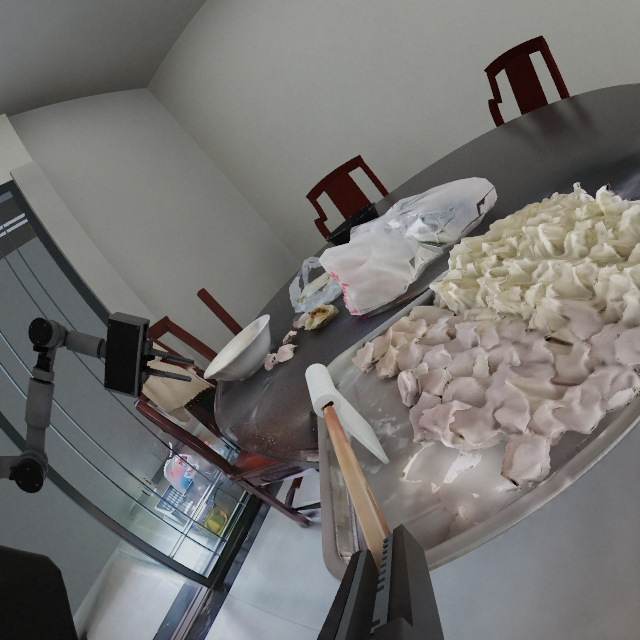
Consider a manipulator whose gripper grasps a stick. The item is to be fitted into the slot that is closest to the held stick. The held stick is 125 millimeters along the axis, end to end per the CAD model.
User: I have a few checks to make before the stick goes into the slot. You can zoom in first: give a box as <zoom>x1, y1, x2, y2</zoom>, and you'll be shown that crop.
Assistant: <zoom>270, 350, 370, 450</zoom>
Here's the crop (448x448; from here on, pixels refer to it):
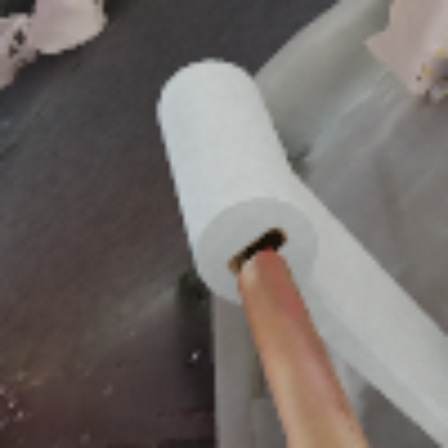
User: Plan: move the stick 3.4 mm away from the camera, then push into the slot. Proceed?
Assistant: Yes. It's already straight, so go ahead.
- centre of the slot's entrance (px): [257, 252]
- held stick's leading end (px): [257, 262]
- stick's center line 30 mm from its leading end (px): [308, 396]
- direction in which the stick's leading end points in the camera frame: [-0.17, -0.25, 0.95]
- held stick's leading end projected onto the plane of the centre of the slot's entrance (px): [247, 232]
